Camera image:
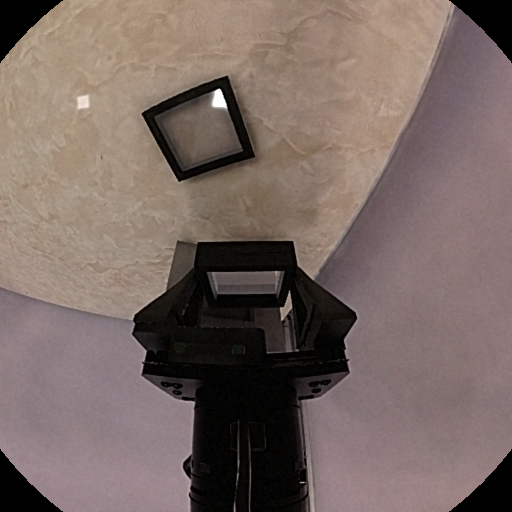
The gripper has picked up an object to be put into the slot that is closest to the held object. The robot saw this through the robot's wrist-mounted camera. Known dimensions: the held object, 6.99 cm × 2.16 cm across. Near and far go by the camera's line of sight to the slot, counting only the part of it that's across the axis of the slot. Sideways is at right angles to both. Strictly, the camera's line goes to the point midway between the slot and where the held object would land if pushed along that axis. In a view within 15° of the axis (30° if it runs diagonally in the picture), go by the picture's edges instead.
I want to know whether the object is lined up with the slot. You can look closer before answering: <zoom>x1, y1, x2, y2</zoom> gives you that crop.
<zoom>110, 180, 330, 400</zoom>
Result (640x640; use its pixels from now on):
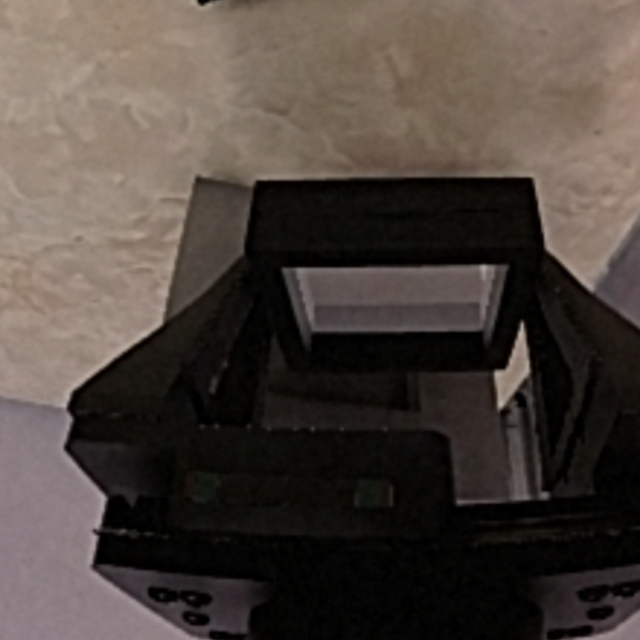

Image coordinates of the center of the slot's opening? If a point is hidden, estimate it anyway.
(322, 371)

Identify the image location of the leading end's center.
(397, 344)

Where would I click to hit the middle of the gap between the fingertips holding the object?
(395, 260)

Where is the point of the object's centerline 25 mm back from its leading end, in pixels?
(396, 306)

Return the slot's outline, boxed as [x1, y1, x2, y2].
[215, 326, 421, 412]

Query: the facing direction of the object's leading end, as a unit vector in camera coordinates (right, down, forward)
[-0.02, 0.61, 0.79]

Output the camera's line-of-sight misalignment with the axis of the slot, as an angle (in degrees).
30 degrees

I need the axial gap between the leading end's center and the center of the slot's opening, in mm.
21 mm

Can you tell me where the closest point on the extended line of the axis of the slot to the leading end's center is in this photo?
(337, 342)

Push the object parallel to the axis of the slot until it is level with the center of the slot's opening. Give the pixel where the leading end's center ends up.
(378, 372)

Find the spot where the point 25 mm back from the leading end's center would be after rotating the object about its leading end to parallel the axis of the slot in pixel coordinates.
(425, 304)

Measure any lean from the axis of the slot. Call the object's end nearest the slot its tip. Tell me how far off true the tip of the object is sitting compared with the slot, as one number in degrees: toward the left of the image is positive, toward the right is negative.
-16°

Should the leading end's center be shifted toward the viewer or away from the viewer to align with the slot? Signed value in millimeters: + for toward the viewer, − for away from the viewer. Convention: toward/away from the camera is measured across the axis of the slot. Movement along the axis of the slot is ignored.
11

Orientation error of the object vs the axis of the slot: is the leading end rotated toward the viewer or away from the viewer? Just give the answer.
Away

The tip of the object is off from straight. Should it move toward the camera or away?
toward
